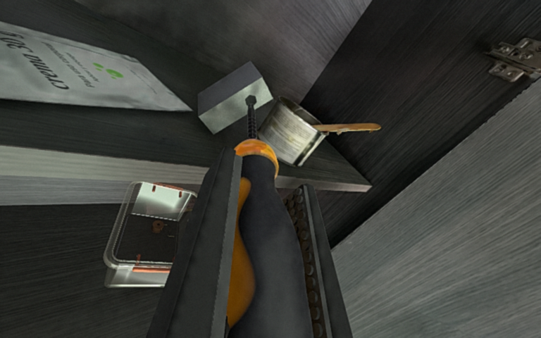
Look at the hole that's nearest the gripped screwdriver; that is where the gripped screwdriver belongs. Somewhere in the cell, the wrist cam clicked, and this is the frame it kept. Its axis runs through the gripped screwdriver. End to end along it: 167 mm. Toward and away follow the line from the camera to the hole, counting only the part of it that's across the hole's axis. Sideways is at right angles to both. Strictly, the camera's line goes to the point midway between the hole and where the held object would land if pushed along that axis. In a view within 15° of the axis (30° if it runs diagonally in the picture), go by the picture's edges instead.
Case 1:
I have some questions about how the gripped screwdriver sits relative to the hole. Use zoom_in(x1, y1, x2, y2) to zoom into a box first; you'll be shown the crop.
zoom_in(210, 70, 310, 170)
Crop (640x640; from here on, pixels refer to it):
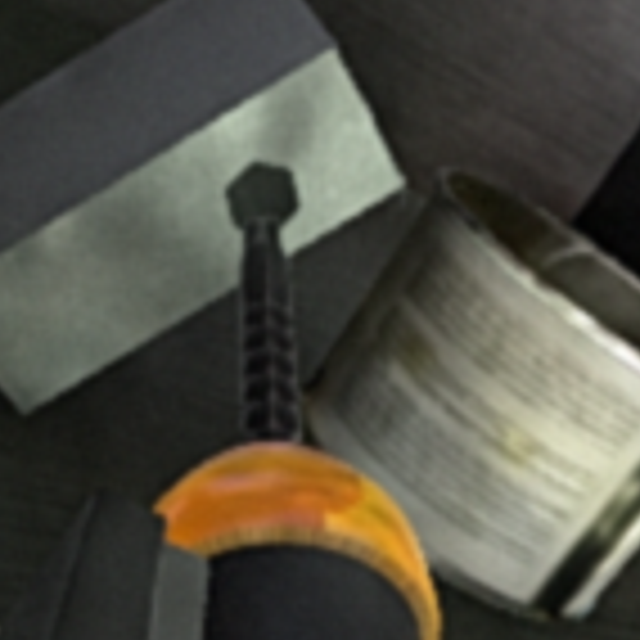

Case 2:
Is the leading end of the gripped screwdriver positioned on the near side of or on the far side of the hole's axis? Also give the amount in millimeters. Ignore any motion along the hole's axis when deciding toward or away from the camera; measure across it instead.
0.3 mm to the far side

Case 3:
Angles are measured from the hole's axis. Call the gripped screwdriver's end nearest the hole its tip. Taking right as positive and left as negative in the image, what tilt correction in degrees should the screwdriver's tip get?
-9.8°

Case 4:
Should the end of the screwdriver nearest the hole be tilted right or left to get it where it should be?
left

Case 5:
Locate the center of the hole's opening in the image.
[262, 199]

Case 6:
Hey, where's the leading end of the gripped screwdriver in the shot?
[262, 219]

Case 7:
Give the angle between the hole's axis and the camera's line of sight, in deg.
24.6

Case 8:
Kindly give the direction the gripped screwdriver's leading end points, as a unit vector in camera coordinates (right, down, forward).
[-0.08, -0.66, 0.74]

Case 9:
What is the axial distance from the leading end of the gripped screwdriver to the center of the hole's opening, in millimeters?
4.3

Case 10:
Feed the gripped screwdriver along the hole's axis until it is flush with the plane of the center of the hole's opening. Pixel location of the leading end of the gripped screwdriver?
[256, 205]
